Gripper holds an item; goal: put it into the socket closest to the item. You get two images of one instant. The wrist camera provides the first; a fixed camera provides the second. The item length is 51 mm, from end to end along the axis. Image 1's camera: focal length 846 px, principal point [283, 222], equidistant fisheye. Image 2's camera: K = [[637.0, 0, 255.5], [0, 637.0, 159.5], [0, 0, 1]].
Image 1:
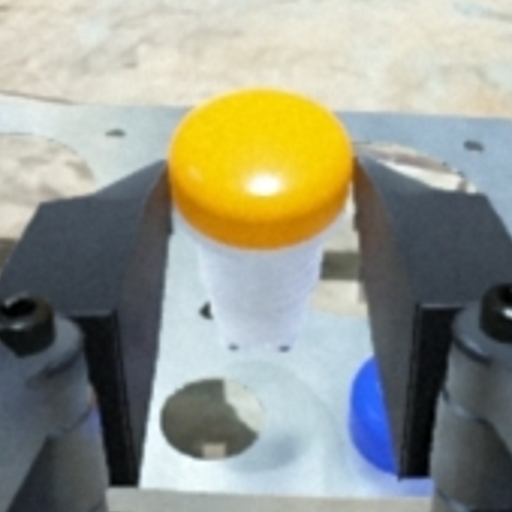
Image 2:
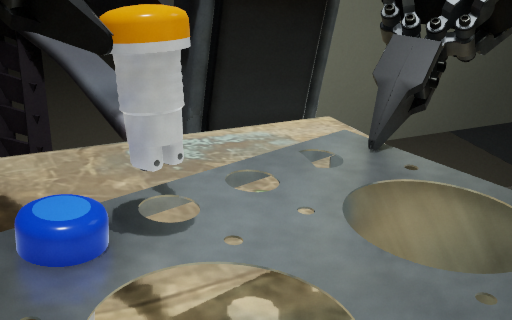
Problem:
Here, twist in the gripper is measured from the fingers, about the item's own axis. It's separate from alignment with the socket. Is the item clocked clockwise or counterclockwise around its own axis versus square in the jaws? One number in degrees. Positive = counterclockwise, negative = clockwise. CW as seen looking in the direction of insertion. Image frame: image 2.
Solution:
-3
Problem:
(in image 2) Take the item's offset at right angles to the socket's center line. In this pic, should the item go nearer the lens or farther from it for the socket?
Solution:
Farther
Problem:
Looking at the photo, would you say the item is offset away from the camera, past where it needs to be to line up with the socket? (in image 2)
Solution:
No
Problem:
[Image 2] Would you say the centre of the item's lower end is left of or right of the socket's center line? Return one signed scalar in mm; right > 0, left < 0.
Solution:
-4.1
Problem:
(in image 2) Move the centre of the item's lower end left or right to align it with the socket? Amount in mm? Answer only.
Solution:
Right, 4.1 mm
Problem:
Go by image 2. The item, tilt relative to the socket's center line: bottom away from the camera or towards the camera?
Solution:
Towards
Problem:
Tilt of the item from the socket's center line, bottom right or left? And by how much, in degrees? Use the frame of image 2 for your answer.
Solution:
Right, 6 deg
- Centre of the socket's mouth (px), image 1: [211, 417]
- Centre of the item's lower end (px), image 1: [259, 330]
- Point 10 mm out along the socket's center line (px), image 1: [208, 386]
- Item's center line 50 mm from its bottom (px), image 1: [260, 135]
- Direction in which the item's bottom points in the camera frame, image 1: [-0.02, 0.66, 0.76]
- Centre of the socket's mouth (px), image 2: [169, 208]
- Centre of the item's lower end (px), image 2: [158, 166]
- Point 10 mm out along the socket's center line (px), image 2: [170, 182]
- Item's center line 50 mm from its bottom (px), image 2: [142, 7]
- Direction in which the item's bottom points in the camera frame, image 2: [0.05, 0.96, 0.28]
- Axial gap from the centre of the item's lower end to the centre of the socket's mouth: 20.2 mm
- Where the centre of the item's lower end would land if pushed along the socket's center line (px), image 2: [157, 221]
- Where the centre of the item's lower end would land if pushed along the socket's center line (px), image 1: [260, 397]
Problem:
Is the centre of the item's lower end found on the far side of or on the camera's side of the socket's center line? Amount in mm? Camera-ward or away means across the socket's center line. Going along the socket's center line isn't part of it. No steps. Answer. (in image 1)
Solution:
Far side, 4.7 mm
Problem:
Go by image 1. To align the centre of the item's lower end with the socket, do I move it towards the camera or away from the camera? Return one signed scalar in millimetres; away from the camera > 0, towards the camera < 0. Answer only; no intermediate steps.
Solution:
-4.7
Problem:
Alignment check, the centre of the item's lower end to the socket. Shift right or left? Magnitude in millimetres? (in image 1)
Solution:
Left, 10.1 mm
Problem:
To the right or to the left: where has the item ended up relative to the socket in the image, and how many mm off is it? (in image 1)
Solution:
To the right, 10.1 mm
